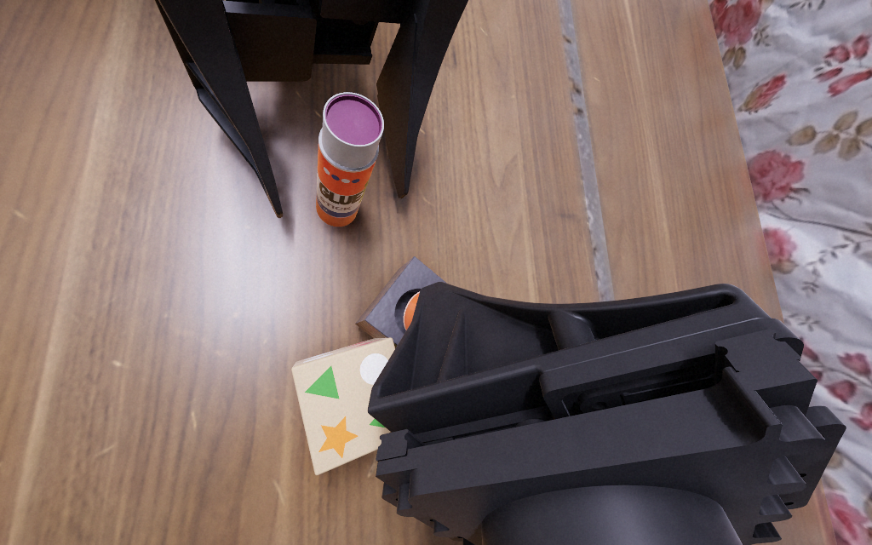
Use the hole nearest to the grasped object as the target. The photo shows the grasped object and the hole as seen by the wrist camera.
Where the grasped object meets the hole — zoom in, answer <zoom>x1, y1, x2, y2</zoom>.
<zoom>370, 260, 470, 360</zoom>
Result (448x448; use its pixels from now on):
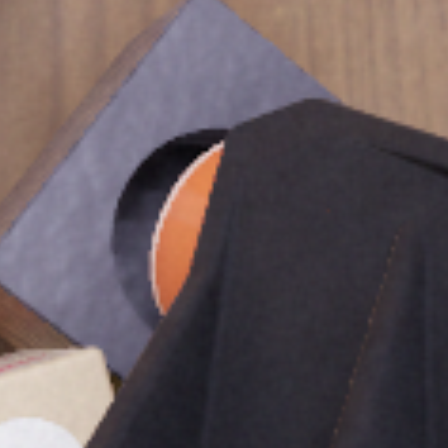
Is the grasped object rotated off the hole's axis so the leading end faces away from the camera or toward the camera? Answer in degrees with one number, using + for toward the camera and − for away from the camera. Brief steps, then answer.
Leading end at (242, 242)
10 mm back along its center line: (295, 265)
If it were straight, that would be at (270, 235)
The difference has a component of 21.2 px away from the camera
At about 8.09 px/mm, that's 21.2 / 8.09 = 2.6 mm
Its back end leans asin(2.6 / 10) = 15° that way, so its leading end points toward the camera
=> 15
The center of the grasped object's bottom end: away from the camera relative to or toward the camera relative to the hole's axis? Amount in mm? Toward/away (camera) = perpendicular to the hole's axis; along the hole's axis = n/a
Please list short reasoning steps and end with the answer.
Leading end at (242, 242), hole at (222, 240)
Gap along the axis ≈ 8.3 mm
Pushed straight in, it lands at (221, 247)
Its miss has a component of 2.4 px toward the camera
Scale that way ≈ 7.51 px/mm
Offset = 2.4 / 7.51 = 0.3 mm
=> toward, 0.3 mm
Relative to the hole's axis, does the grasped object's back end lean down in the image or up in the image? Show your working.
Leading end at (242, 242)
10 mm back along its center line: (295, 265)
If it were straight, that would be at (270, 235)
The difference has a component of 35.2 px down in the image
At about 8.69 px/mm, that's 35.2 / 8.69 = 4.1 mm
Its back end leans asin(4.1 / 10) = 24° that way, so its leading end points up in the image
=> down
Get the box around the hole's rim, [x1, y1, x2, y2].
[112, 128, 327, 355]
